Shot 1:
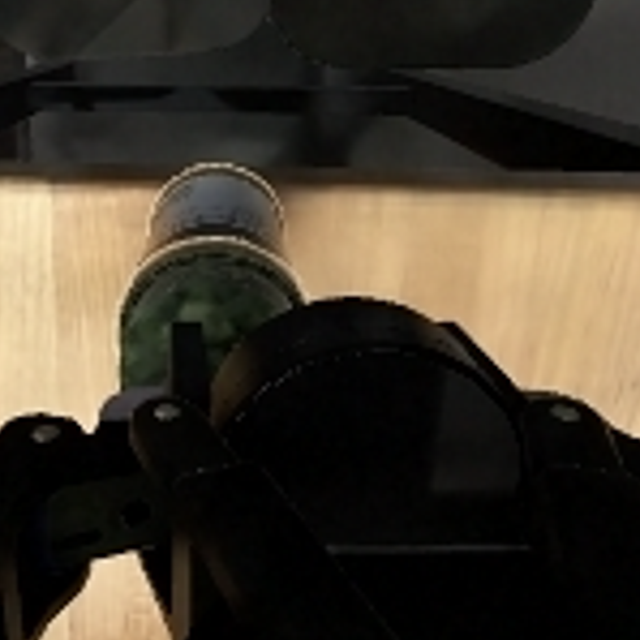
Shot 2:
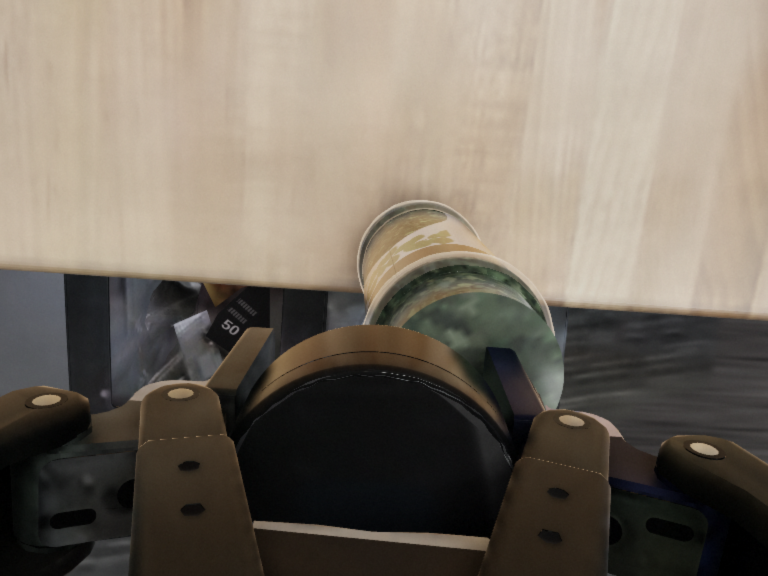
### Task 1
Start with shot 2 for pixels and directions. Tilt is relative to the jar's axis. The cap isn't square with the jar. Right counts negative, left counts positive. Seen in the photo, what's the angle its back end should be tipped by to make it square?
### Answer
-3°

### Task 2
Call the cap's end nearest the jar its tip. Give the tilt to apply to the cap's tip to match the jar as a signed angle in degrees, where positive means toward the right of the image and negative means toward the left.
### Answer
-3°

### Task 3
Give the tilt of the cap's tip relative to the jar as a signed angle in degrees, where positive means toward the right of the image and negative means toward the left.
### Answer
+3°

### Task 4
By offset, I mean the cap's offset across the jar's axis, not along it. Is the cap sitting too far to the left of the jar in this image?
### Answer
Yes
